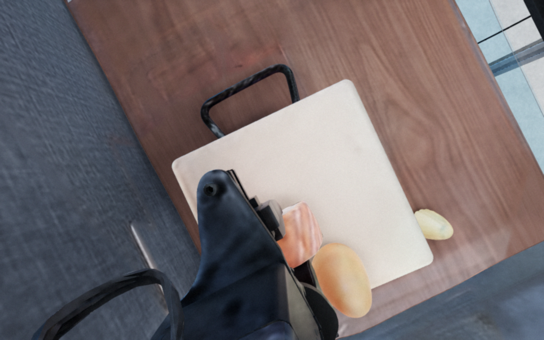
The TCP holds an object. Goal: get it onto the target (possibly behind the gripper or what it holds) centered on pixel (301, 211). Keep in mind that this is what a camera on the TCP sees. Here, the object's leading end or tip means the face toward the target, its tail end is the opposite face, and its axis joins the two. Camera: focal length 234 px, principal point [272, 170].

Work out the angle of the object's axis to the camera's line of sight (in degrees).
17
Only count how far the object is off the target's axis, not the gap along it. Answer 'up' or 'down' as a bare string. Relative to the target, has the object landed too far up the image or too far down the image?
down
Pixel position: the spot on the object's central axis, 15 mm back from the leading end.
[281, 242]
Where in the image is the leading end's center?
[281, 234]
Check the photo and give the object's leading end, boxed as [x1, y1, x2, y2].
[237, 197, 325, 271]
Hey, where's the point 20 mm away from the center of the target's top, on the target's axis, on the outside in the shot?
[304, 217]
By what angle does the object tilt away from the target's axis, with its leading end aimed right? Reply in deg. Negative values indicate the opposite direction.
+1
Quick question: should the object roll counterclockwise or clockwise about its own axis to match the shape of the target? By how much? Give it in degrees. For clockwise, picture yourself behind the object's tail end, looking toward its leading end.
3 degrees clockwise
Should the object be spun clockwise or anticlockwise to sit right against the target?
clockwise
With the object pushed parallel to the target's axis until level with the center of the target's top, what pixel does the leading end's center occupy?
[281, 228]
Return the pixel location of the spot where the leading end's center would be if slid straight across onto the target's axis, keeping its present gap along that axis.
[303, 215]
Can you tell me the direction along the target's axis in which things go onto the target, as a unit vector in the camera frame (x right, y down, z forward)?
[0.03, -0.02, 1.00]
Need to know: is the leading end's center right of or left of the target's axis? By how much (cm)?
1.4 cm left
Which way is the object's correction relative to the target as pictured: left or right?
Right
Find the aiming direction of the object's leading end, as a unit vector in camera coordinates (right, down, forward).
[0.04, -0.02, 1.00]
